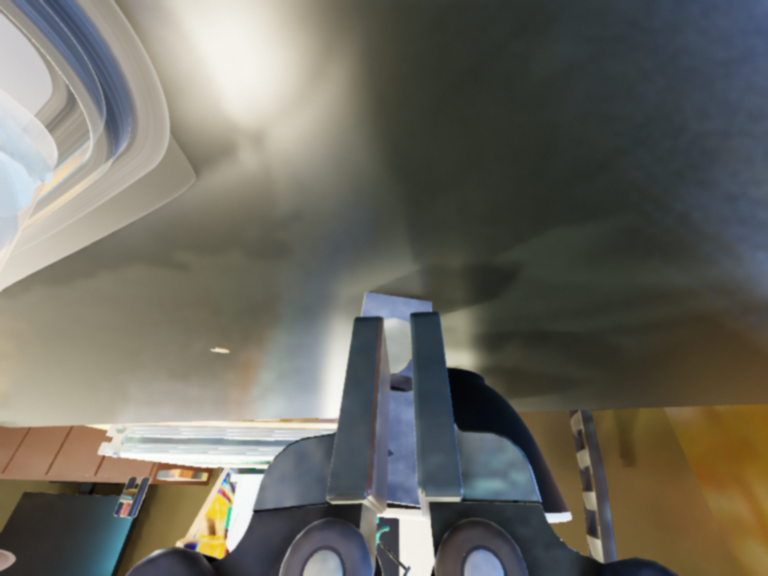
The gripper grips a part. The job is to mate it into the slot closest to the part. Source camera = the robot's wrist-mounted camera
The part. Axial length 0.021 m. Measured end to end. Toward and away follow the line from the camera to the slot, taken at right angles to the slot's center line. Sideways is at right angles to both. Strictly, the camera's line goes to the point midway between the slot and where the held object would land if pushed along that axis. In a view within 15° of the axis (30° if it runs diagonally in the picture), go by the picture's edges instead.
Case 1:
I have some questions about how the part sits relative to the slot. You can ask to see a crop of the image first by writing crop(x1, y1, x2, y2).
crop(310, 320, 440, 450)
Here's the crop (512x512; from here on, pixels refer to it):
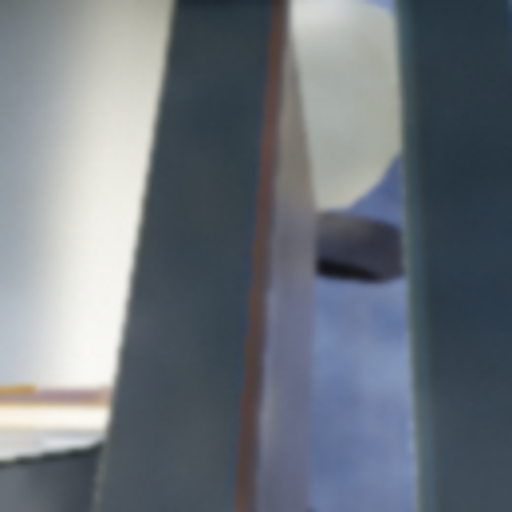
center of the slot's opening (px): [322, 243]
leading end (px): [313, 207]
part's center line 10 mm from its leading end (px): [322, 114]
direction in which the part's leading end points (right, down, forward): [-0.04, 0.78, 0.62]
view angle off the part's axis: 35.9 degrees
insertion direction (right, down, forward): [-0.10, 0.55, 0.83]
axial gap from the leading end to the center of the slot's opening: 7.7 mm
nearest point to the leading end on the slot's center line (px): [335, 211]
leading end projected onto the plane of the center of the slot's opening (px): [302, 240]

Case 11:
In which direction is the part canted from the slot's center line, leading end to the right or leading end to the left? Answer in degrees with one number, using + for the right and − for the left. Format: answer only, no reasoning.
8.9

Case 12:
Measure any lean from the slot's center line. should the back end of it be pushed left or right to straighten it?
right

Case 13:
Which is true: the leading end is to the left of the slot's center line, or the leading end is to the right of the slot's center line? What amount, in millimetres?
left, 1.5 mm

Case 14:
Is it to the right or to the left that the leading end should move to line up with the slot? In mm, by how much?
right, 1.5 mm

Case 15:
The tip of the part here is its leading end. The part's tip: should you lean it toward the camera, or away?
away

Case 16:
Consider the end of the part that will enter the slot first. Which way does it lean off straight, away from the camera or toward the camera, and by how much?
Toward the camera, 15.7°
